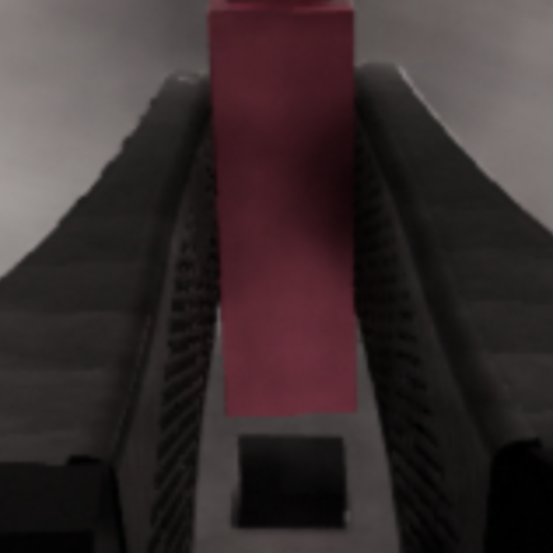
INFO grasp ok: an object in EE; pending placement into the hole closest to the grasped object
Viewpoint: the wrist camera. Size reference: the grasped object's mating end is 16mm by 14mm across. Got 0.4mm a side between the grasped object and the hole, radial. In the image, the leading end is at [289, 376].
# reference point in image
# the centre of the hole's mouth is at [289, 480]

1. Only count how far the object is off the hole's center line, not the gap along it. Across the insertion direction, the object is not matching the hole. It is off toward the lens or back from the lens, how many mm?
Toward the lens, 8 mm.

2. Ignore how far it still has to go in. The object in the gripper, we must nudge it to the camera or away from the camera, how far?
Away from the camera, 8 mm.

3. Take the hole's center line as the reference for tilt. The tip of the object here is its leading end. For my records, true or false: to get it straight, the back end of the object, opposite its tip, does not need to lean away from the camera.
True

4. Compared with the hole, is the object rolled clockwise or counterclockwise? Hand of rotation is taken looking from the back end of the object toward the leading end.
Counterclockwise

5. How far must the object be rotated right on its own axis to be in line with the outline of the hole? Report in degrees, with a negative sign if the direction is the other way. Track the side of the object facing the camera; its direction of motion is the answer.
-3
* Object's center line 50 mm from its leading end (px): [279, 6]
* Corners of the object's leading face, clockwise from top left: [228, 342], [346, 338], [356, 414], [225, 419]
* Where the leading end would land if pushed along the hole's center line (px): [293, 529]
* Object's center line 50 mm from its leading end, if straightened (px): [279, 39]
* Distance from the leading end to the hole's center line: 8 mm
